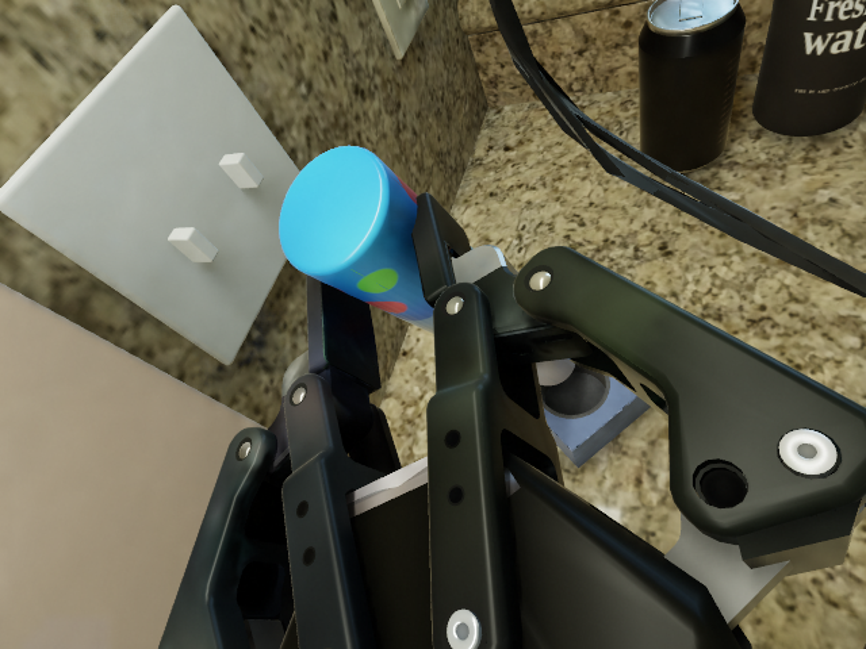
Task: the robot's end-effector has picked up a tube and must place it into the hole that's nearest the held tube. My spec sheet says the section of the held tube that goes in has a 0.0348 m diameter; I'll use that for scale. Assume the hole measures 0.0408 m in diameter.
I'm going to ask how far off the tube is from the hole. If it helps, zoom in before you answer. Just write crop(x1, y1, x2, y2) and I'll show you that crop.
crop(410, 270, 610, 470)
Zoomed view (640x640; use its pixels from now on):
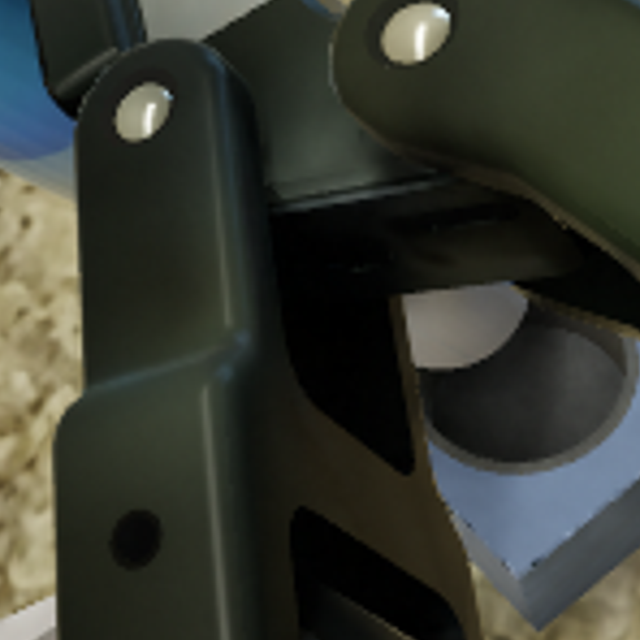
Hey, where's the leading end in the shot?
x=444, y=282
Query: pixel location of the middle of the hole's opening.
x=516, y=364
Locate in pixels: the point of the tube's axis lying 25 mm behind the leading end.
x=408, y=261
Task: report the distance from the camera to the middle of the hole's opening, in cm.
31.9 cm
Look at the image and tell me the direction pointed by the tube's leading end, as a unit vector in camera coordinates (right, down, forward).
[0.46, 0.22, 0.86]
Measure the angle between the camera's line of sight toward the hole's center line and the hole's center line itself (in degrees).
26
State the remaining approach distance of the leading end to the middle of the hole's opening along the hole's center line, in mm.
9.6 mm
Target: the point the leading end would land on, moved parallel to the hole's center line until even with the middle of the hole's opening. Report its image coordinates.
x=451, y=305
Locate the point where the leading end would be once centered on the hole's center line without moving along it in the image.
x=510, y=342
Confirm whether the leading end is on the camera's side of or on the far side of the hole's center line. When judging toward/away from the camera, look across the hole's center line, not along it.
far side
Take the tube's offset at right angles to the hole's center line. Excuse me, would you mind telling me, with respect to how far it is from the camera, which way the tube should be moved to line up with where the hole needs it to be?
Nearer the camera
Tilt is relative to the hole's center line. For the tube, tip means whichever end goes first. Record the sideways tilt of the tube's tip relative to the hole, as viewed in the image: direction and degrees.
Right, 11°
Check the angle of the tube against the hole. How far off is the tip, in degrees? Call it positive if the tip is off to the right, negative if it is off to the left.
+11°
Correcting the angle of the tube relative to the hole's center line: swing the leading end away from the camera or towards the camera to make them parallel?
towards
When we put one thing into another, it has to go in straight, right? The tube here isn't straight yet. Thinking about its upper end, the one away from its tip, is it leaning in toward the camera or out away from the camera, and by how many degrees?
In toward the camera, 17 degrees.
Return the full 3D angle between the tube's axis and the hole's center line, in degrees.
20
